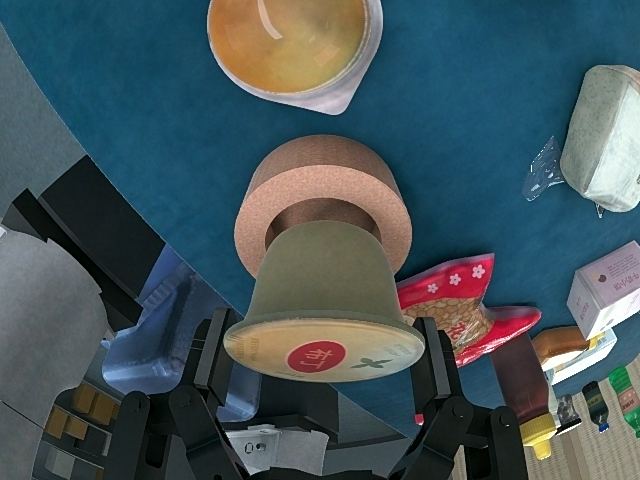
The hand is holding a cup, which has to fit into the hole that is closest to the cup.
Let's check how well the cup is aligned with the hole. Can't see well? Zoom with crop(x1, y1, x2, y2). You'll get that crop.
crop(150, 10, 530, 390)
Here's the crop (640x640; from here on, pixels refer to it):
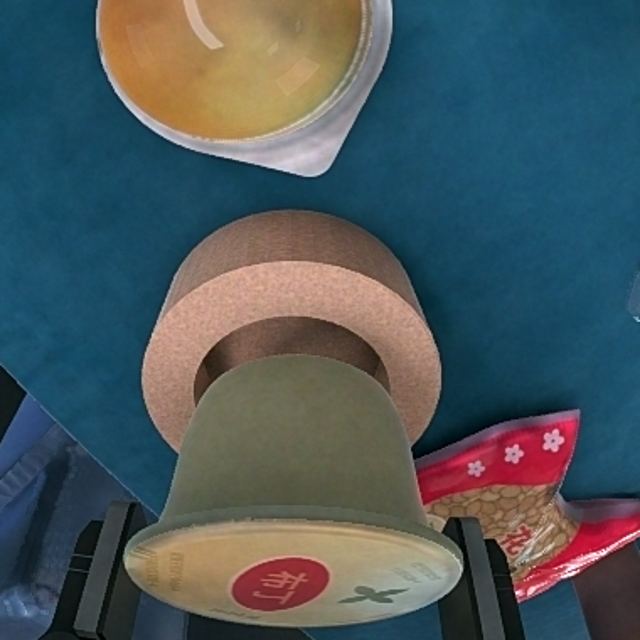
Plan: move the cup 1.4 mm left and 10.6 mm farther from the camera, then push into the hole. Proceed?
No. Tilt the cup's back end 10 deg closer to the camera, pivoting on its leading end. Then make that move, and guide it straight in.
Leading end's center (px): (296, 416)
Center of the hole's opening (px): (291, 400)
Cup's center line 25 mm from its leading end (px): (295, 495)
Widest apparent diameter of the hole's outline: 196 px
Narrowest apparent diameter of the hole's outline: 149 px
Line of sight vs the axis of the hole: 41 deg
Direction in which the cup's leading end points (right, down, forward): [0.03, -0.77, 0.64]
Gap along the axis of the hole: 19.1 mm
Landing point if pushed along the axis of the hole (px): (296, 374)
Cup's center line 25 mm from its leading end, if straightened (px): (298, 486)
